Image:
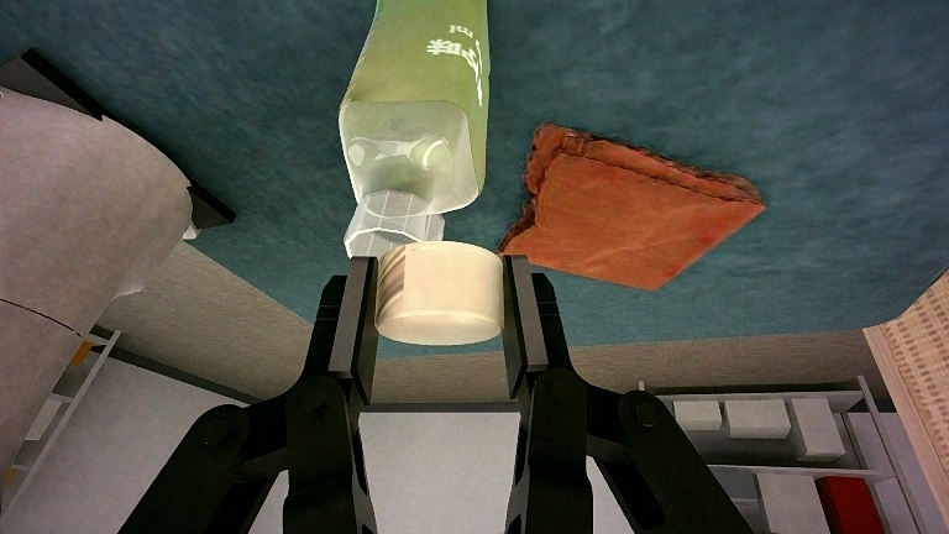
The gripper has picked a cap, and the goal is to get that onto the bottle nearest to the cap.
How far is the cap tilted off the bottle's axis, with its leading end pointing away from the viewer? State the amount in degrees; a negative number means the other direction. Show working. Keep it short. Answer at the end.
Leading end at (441, 269)
20 mm back along its center line: (440, 331)
If it were straight, that would be at (431, 327)
The difference has a component of 3.6 px away from the viewer
At about 1.4 px/mm, that's 3.6 / 1.4 = 2.6 mm
Its rear end leans asin(2.6 / 20) = 7° that way, so its leading end points toward the viewer
Answer: -7

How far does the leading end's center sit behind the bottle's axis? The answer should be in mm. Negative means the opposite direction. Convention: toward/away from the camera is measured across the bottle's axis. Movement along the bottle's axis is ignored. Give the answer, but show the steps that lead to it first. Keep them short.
Leading end at (441, 269), bottle at (392, 256)
Gap along the axis ≈ 10.1 mm
Pushed straight on, it lands at (445, 242)
Its miss has a component of 24.8 px toward the viewer
Scale that way ≈ 1.63 px/mm
Offset = 24.8 / 1.63 = 15.2 mm
Answer: -15.2
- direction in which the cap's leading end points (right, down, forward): [-0.01, -0.92, 0.40]
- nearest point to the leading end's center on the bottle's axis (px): (386, 281)
